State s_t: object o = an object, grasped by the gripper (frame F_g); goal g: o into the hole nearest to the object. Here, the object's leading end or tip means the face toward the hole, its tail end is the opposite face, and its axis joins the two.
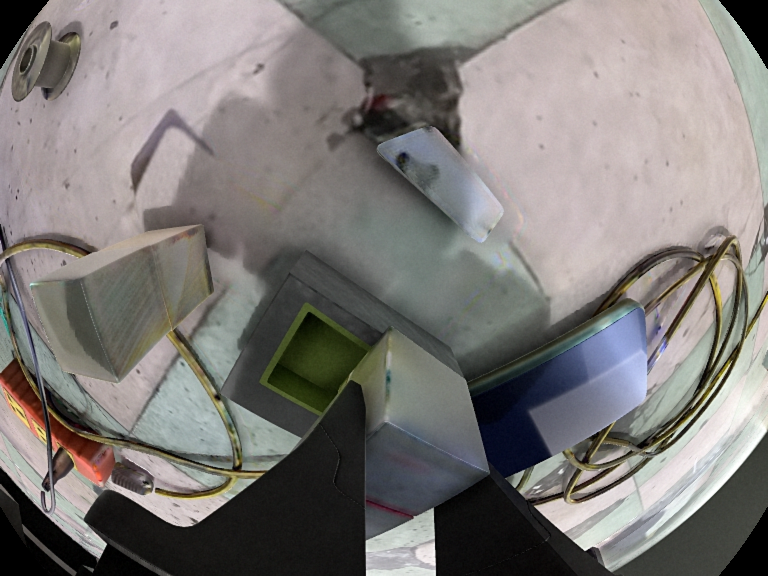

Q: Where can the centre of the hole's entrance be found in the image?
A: (330, 376)

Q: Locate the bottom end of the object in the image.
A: (402, 383)

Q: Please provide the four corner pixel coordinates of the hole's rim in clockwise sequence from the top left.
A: (308, 311), (403, 370), (348, 425), (262, 379)

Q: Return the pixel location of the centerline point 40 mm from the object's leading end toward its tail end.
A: (403, 474)

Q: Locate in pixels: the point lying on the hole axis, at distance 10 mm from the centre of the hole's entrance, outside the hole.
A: (328, 392)

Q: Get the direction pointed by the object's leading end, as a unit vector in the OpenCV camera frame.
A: [0.04, -0.38, 0.92]

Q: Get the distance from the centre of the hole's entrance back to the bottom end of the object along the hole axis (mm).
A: 7.4 mm

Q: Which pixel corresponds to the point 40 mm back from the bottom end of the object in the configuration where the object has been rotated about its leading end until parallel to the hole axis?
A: (418, 472)

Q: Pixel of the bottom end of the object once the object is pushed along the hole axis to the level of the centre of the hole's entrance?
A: (400, 371)

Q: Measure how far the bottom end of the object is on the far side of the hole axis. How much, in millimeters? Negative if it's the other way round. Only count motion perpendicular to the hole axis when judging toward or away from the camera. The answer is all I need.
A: -2.3

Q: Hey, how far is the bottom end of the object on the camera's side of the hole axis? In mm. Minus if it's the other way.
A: 2.3

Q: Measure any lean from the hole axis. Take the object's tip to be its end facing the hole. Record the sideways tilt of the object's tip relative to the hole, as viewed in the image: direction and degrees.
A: Right, 5.6°

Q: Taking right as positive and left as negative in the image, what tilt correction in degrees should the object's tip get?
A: -5.6°

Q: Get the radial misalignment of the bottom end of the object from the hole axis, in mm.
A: 27.7 mm
